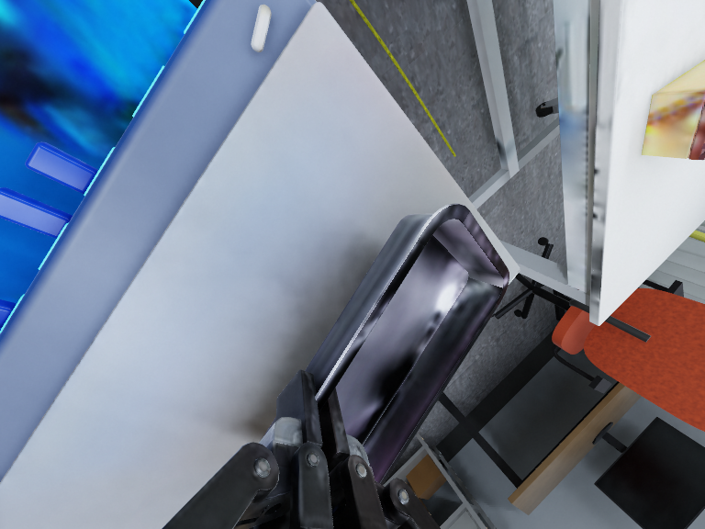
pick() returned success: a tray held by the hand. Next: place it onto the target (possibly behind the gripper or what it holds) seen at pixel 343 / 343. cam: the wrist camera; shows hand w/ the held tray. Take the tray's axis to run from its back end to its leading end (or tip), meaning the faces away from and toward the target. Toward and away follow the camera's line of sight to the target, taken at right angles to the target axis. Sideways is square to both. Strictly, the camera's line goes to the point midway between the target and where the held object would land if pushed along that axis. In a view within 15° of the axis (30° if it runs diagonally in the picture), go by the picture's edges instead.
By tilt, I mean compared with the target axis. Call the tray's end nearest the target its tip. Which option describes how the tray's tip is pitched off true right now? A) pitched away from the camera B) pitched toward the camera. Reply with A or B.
B

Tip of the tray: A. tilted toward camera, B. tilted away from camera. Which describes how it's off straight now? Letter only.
A

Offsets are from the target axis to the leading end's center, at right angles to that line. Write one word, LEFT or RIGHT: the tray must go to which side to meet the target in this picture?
RIGHT

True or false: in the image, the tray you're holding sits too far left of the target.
True

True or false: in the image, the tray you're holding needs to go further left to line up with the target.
False

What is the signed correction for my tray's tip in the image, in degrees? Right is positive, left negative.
8°

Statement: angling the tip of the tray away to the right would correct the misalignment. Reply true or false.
true

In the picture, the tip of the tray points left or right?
left
